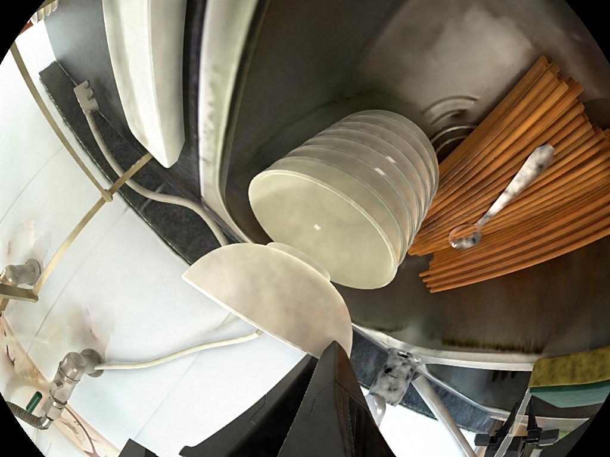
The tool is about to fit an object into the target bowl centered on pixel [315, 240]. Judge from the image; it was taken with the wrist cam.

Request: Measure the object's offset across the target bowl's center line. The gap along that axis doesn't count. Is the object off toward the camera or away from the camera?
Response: away from the camera

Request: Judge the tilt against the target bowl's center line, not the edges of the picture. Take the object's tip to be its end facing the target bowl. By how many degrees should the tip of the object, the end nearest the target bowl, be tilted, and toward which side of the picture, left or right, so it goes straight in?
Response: 5° to the right

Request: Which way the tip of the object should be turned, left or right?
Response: It should be turned to the right.
